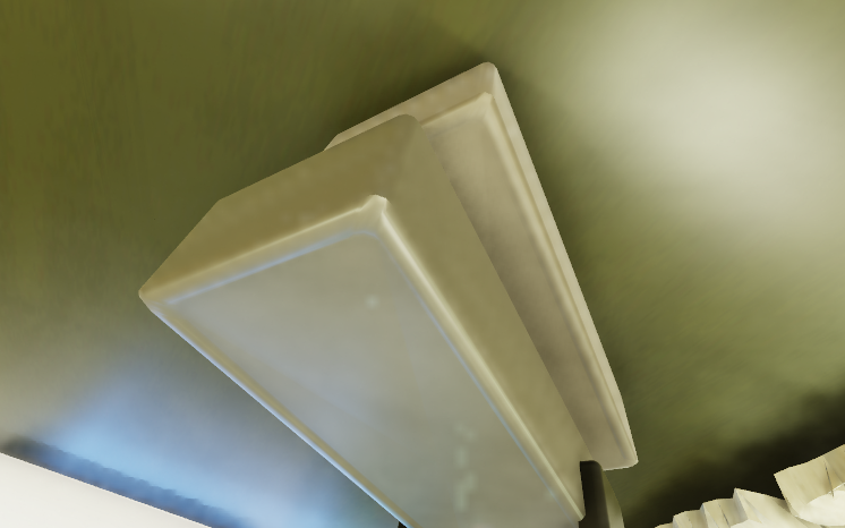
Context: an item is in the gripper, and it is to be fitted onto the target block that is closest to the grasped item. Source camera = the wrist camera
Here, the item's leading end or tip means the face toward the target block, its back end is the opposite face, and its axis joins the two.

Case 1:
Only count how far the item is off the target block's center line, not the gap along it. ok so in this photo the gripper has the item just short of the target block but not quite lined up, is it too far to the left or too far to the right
too far to the left

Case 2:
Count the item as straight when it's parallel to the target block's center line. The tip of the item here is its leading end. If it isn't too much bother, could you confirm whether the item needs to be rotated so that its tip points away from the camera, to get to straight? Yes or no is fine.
Yes

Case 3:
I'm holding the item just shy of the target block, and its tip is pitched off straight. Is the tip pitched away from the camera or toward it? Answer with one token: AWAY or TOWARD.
TOWARD
